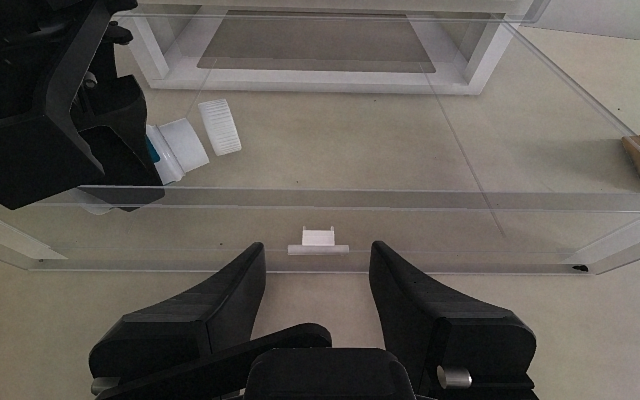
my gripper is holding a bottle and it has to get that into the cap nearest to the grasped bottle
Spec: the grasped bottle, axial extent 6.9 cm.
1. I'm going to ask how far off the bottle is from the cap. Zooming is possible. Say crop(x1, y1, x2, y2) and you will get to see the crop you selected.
crop(140, 100, 270, 230)
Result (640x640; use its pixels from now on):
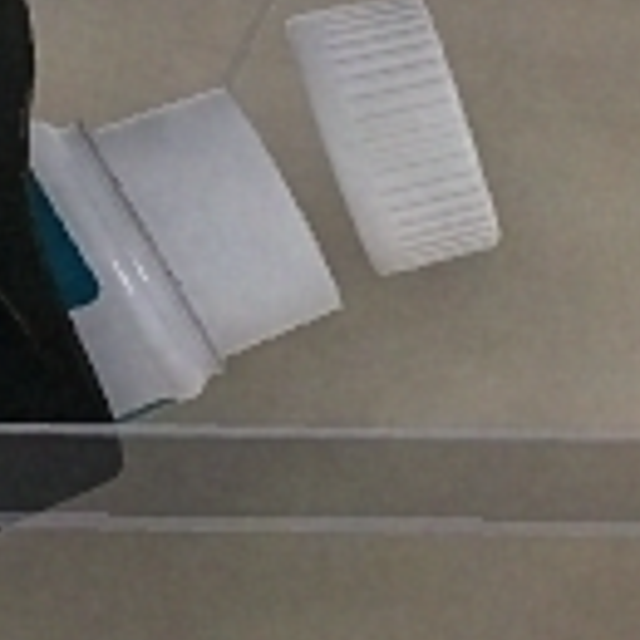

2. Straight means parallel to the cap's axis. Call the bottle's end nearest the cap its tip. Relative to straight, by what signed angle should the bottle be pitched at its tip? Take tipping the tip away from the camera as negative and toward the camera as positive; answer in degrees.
+11°

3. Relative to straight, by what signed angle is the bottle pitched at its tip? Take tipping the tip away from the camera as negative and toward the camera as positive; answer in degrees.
-11°

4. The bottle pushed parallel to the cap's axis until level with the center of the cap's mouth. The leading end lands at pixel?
(343, 186)

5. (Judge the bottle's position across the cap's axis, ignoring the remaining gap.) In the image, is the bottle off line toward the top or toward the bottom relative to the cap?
Toward the bottom

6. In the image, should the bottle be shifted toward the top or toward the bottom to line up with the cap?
Toward the top

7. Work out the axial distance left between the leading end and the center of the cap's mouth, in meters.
0.008 m

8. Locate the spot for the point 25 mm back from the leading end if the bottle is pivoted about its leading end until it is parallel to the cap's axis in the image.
(80, 250)

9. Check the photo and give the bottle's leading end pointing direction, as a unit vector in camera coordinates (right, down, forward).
[0.80, -0.47, 0.37]

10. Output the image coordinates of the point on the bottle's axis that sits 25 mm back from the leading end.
(88, 276)

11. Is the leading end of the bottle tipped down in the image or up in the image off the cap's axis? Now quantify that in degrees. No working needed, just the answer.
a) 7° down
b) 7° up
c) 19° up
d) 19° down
b

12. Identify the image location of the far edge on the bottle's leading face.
(273, 204)

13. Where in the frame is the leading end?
(282, 201)

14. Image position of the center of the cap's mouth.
(335, 151)
